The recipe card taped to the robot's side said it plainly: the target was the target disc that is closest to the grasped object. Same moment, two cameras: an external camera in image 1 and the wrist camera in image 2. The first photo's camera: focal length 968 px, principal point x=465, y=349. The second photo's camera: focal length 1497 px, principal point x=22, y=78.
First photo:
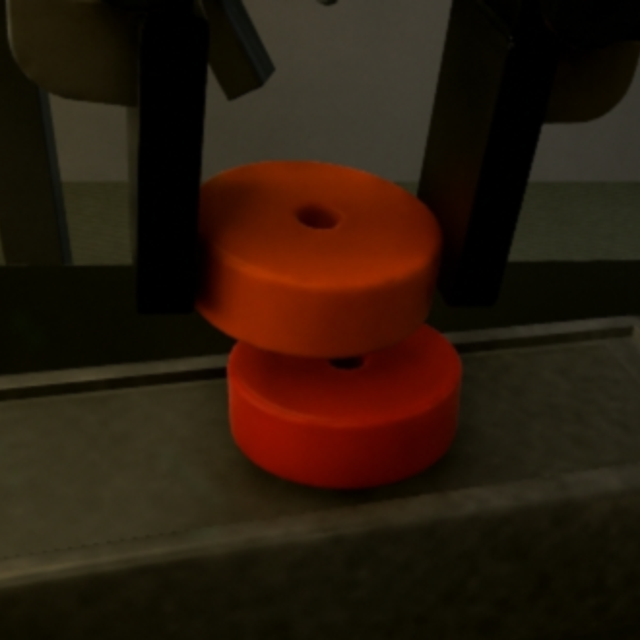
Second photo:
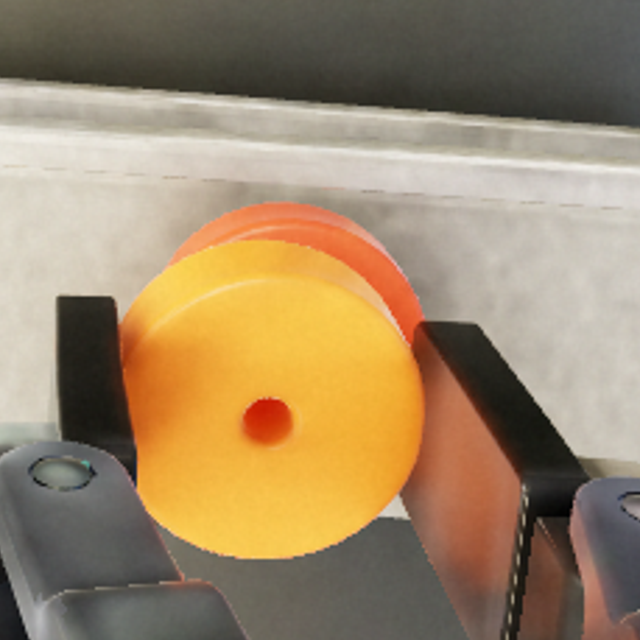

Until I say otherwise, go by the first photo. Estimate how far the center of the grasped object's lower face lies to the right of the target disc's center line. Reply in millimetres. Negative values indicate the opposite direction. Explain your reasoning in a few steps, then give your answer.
Leading end at x=310, y=288, target disc at x=346, y=355
Gap along the axis ≈ 11.0 mm
Pushed straight on, it lands at x=311, y=355
Its miss has a component of 35.4 px to the left
Scale that way ≈ 6.94 px/mm
Offset = 35.4 / 6.94 = 5.1 mm
=> -5.1
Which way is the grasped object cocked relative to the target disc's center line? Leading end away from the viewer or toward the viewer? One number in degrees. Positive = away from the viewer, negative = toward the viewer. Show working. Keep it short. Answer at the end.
If it were straight, the grasped object would be seen about 63° from end-on
It's seen about 57° from end-on
Its tail end leans 63 - 57 = 6° toward the viewer, so its leading end points away from the viewer
=> 6
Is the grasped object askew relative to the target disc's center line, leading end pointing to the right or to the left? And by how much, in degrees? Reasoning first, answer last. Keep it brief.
Leading end at x=310, y=288
10 mm back along its center line: x=317, y=225
If it were straight, that would be at x=309, y=221
The difference has a component of 7.9 px to the right
At about 7.56 px/mm, that's 7.9 / 7.56 = 1.0 mm
Its tail end leans asin(1.0 / 10) = 6° that way, so its leading end points to the left
=> left, 6°
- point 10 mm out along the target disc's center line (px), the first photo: x=347, y=295
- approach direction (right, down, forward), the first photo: [-0.07, 0.86, 0.50]
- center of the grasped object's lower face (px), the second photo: x=254, y=375
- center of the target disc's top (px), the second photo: x=289, y=357
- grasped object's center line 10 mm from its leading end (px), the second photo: x=266, y=417
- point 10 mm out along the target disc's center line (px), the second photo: x=296, y=385
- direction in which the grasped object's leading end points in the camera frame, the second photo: [0.01, -0.26, 0.97]
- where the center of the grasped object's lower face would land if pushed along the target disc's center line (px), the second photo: x=248, y=345
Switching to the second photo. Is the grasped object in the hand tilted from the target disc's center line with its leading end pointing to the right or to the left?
left
